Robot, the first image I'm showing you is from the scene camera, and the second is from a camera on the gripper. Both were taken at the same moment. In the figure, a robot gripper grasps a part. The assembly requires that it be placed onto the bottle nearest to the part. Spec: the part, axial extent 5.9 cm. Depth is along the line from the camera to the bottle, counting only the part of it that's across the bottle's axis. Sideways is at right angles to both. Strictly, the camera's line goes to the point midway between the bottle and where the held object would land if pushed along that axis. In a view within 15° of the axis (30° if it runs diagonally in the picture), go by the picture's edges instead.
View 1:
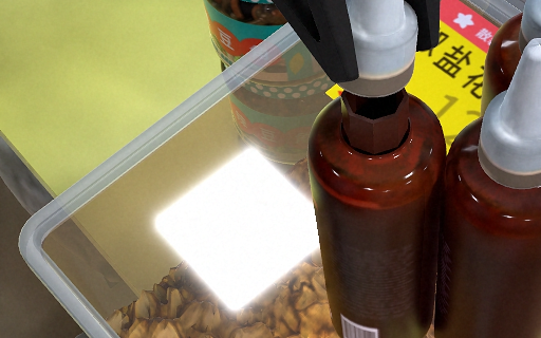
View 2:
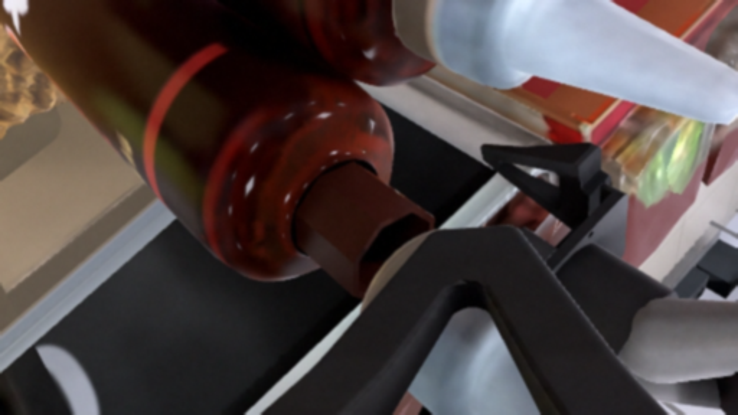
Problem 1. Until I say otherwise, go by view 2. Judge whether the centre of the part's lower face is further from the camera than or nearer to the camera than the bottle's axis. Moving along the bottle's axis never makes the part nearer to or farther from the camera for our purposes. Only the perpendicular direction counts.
nearer
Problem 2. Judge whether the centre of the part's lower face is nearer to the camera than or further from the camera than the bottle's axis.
nearer
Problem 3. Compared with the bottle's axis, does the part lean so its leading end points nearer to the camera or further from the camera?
further
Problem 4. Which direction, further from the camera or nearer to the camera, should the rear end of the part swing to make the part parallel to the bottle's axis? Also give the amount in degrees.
9.0° further
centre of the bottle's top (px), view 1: (374, 95)
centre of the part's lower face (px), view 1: (370, 67)
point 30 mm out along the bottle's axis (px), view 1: (372, 38)
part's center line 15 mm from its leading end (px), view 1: (373, 33)
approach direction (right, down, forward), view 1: [0.10, 0.53, 0.84]
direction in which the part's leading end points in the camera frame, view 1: [0.01, 0.63, 0.77]
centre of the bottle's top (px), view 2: (394, 256)
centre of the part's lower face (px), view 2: (420, 296)
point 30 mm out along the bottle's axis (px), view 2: (514, 352)
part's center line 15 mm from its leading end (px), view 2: (477, 343)
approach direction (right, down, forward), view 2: [-0.64, -0.49, 0.59]
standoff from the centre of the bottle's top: 11.0 mm
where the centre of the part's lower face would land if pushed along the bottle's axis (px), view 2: (381, 263)
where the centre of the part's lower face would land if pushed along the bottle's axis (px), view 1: (371, 87)
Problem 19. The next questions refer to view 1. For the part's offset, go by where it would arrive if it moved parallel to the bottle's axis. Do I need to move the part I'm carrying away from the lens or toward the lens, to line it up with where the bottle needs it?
I need to move it toward the lens.
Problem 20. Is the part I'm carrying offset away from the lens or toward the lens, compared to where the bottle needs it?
It's offset away from the lens.
